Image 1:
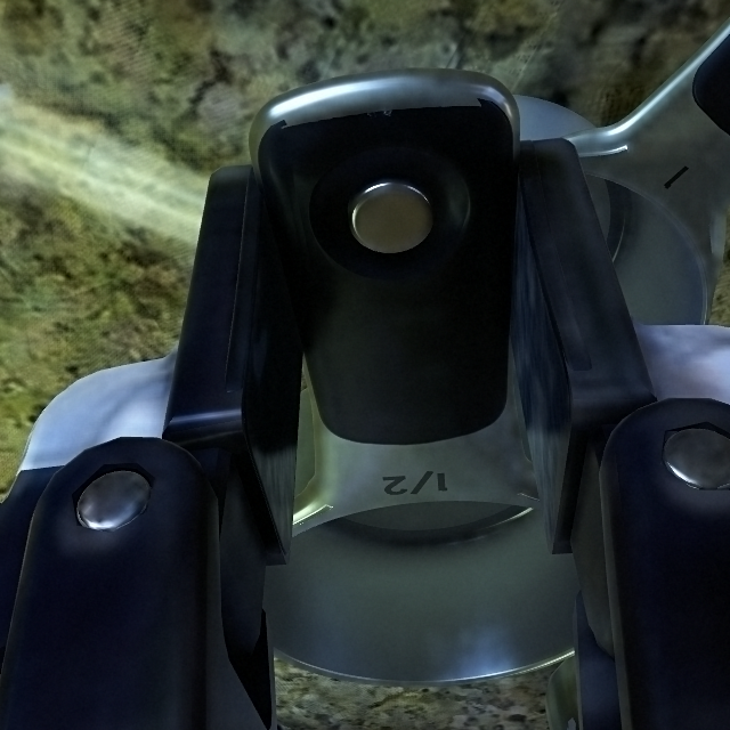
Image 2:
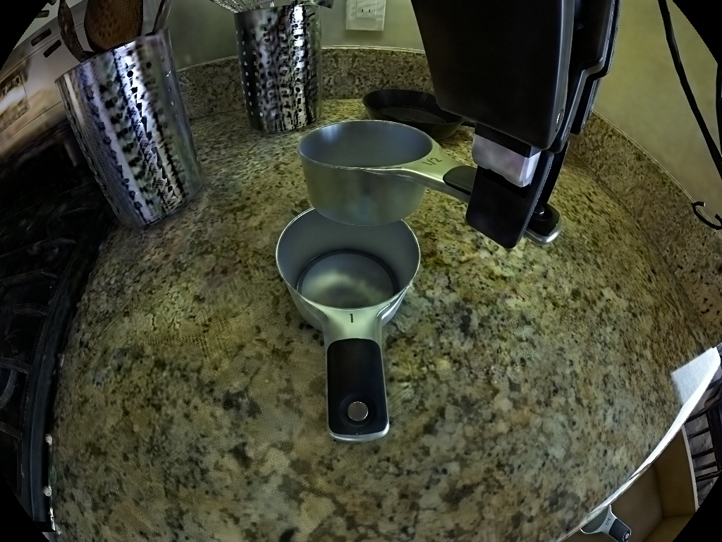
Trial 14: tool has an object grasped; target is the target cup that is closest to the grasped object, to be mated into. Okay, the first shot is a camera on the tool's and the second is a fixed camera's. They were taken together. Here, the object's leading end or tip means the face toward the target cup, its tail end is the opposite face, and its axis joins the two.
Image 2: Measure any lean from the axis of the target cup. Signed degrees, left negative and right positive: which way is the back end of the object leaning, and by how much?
-4°
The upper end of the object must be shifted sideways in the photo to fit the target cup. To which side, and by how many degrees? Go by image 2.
Right, 4°
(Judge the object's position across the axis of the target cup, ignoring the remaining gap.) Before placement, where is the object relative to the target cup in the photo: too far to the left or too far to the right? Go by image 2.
It's too far to the right.
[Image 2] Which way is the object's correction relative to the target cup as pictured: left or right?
Left
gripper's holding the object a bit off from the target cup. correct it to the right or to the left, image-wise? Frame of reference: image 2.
to the left
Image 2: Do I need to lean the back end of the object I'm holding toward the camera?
Yes.
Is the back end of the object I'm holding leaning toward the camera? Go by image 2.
No.
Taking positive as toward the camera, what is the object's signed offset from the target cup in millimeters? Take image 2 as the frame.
-22 mm
